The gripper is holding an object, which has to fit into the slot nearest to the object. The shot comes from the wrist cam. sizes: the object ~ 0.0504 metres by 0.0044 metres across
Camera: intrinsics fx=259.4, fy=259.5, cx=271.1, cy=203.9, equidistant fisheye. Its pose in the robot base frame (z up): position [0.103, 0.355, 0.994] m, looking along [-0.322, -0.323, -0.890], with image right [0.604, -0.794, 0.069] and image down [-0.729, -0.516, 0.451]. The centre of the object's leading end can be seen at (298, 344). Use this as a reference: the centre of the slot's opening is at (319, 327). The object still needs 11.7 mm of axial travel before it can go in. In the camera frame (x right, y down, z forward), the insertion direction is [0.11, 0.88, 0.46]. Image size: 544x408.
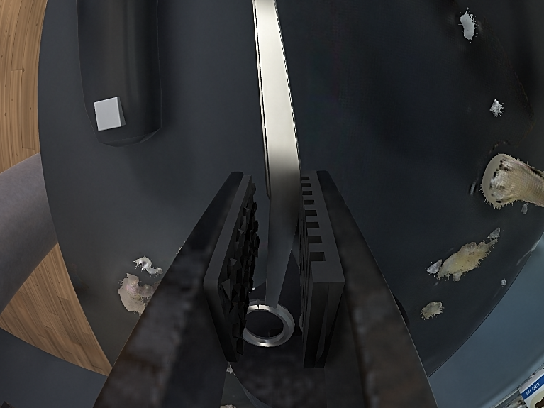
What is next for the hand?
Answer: Twist the object 6° anticlockwise, as seen from its tail end. Move the object 9.7 mm to the right and 17.0 mm away from the viewer. Then slide it straight in.
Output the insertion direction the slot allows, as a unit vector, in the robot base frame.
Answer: [-0.72, -0.69, 0.00]
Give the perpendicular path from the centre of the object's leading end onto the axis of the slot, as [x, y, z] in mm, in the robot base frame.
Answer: [8.4, -8.8, -15.3]
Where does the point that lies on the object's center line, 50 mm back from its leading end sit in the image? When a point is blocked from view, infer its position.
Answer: (290, 256)
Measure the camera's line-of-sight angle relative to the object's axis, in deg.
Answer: 32°
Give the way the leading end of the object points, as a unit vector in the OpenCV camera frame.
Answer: [0.12, 0.89, 0.45]
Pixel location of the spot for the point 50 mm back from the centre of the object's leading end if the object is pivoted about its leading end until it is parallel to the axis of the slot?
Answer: (291, 257)
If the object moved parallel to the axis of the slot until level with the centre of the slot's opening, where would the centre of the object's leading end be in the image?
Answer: (299, 356)
